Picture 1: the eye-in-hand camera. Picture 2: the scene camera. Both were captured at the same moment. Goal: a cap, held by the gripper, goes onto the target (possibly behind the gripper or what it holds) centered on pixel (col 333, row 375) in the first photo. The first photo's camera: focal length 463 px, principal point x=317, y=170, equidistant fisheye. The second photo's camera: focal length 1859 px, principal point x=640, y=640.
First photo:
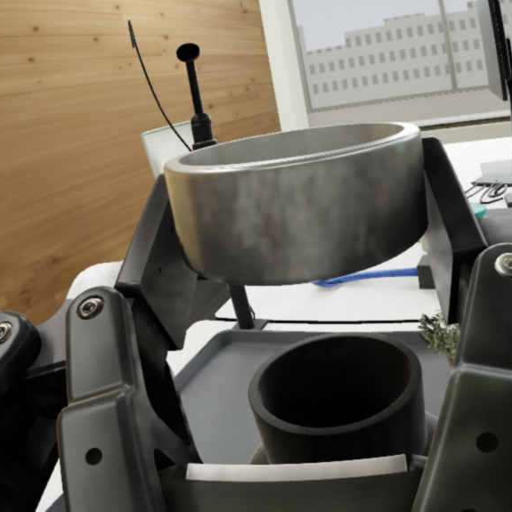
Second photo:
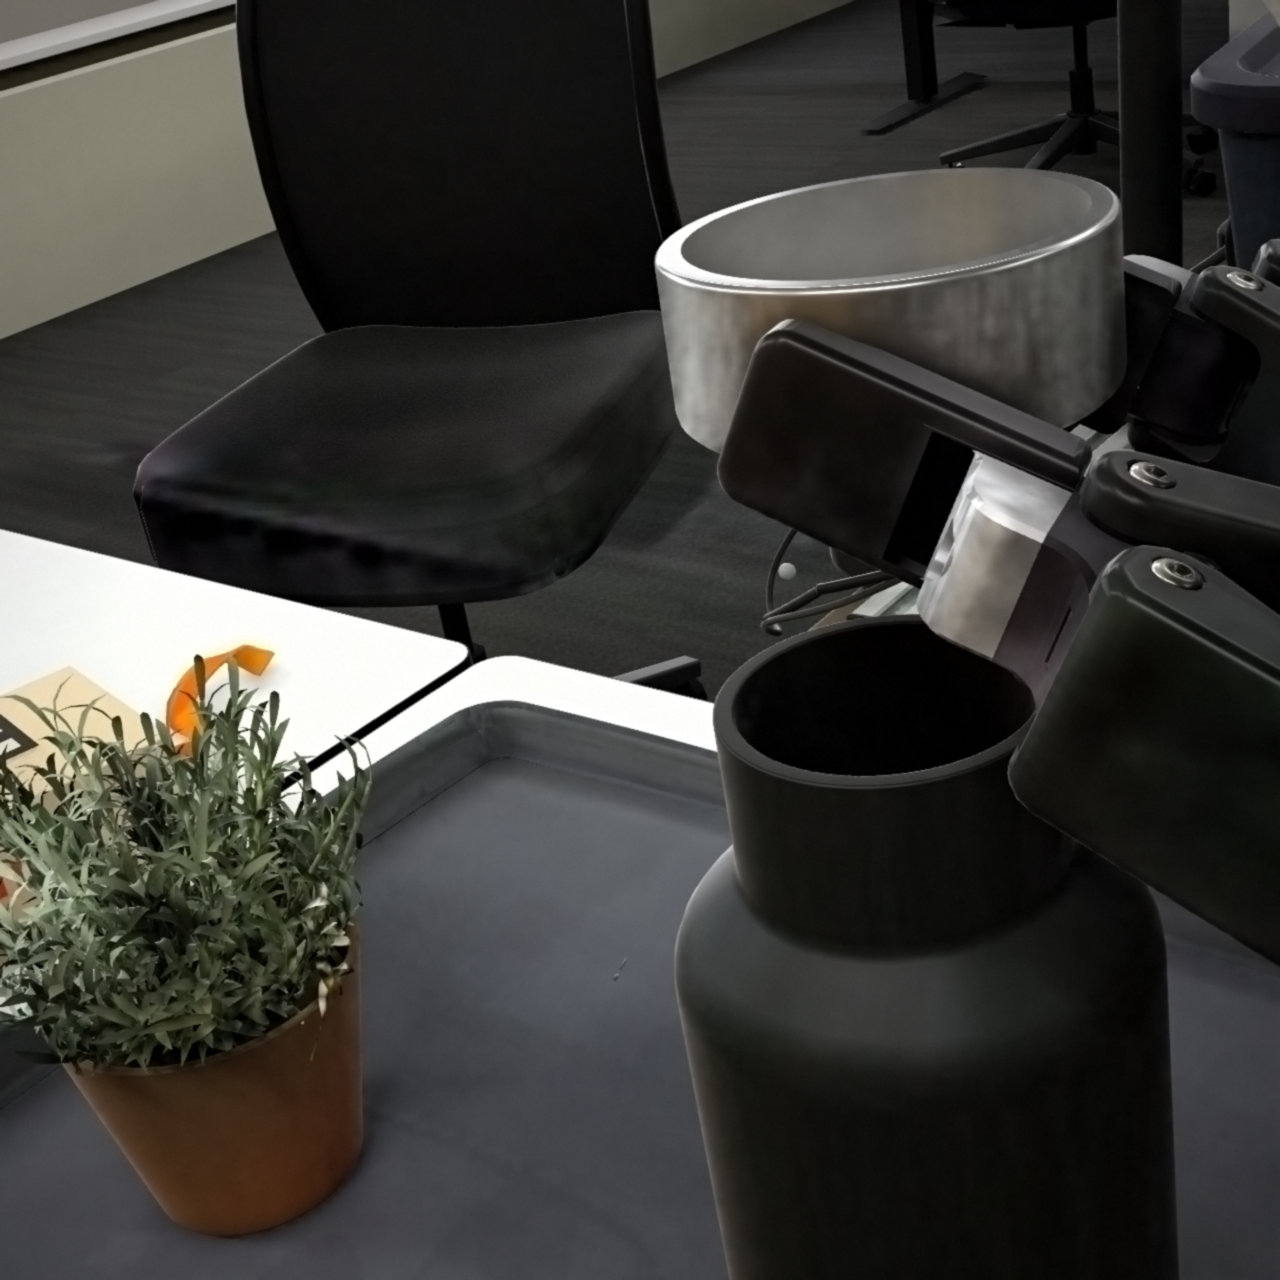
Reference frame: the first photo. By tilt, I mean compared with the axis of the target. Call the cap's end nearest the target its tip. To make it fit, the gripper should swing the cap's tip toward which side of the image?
Right
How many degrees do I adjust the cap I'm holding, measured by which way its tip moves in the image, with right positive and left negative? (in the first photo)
2°
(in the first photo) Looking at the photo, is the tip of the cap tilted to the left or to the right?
To the left.
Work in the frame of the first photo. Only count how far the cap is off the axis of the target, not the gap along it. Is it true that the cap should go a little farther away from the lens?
Yes
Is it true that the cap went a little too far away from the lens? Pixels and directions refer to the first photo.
No
